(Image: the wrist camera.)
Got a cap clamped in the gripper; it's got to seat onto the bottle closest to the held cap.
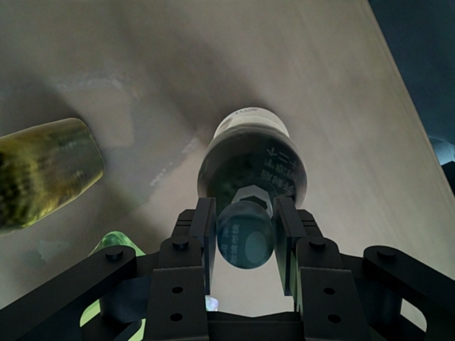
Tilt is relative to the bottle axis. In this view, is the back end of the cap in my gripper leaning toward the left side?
No

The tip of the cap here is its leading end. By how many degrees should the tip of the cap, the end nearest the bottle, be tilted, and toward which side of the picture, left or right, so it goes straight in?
3° to the right

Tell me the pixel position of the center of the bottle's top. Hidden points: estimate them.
(251,212)

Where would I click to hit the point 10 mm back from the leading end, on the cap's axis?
(245,237)

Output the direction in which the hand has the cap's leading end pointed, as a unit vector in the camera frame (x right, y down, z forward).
[0.00, -0.26, 0.97]

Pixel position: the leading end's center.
(244,227)

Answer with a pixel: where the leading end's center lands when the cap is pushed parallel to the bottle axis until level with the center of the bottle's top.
(245,212)
